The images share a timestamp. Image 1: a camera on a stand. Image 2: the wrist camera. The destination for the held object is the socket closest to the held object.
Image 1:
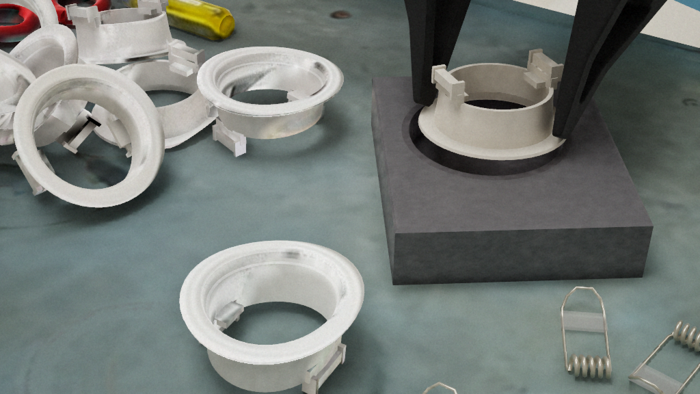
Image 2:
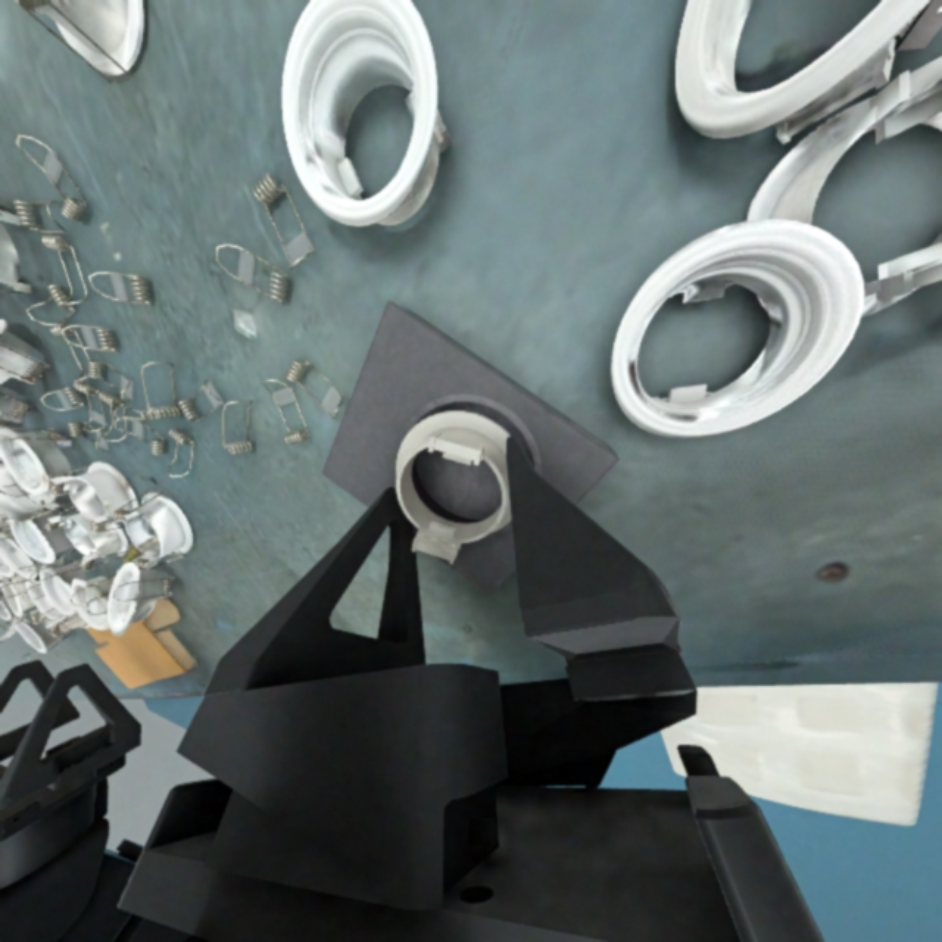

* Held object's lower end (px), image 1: (493, 125)
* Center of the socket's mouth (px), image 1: (486, 131)
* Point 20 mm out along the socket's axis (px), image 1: (490, 89)
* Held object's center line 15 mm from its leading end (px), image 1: (495, 92)
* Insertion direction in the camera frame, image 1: [-0.01, 0.81, 0.59]
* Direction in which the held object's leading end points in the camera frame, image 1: [-0.01, 0.86, 0.52]
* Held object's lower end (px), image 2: (460, 478)
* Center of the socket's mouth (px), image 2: (464, 471)
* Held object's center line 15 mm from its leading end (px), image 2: (451, 492)
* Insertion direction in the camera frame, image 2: [0.27, -0.31, 0.91]
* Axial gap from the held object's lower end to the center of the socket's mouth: 2.9 mm
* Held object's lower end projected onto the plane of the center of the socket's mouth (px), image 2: (461, 476)
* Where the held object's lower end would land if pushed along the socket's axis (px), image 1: (492, 131)
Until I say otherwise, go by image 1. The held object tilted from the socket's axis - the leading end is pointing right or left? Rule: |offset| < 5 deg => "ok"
ok
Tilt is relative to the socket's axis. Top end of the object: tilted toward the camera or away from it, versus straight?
Away
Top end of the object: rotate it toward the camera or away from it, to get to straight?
Toward
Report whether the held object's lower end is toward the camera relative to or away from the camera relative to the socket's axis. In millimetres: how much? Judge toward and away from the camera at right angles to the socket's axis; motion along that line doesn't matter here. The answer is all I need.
0.6 mm away
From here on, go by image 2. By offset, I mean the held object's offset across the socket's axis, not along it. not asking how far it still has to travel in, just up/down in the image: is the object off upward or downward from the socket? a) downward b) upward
a
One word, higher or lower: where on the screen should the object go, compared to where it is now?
higher
